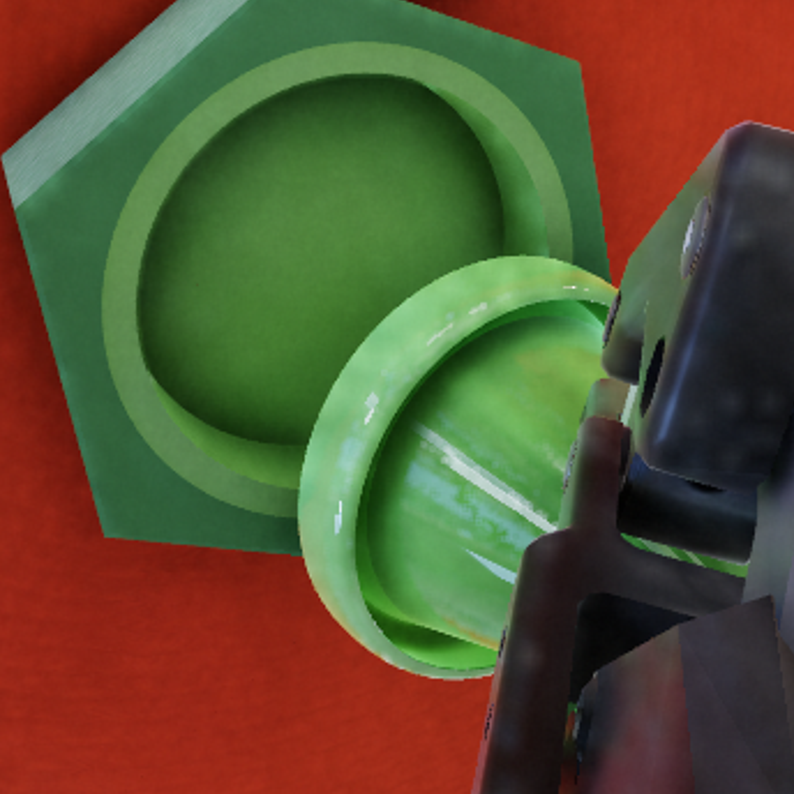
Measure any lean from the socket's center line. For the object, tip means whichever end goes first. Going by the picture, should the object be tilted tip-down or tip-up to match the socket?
tip-down
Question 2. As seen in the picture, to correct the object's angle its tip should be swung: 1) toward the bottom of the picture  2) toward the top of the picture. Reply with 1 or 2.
1
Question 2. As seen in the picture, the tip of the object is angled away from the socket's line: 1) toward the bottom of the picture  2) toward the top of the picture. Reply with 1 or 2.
2
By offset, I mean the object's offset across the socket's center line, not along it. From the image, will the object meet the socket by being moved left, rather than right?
Yes
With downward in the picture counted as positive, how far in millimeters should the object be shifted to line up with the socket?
-29.2 mm
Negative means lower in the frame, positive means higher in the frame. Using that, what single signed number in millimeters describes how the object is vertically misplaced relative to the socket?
-29.2 mm
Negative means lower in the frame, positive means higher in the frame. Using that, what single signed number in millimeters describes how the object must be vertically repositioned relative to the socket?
+29.2 mm
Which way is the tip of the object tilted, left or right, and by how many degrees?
Left, 9 degrees
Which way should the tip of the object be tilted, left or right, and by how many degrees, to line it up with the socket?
Right, 9 degrees
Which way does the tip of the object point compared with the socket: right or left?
Left
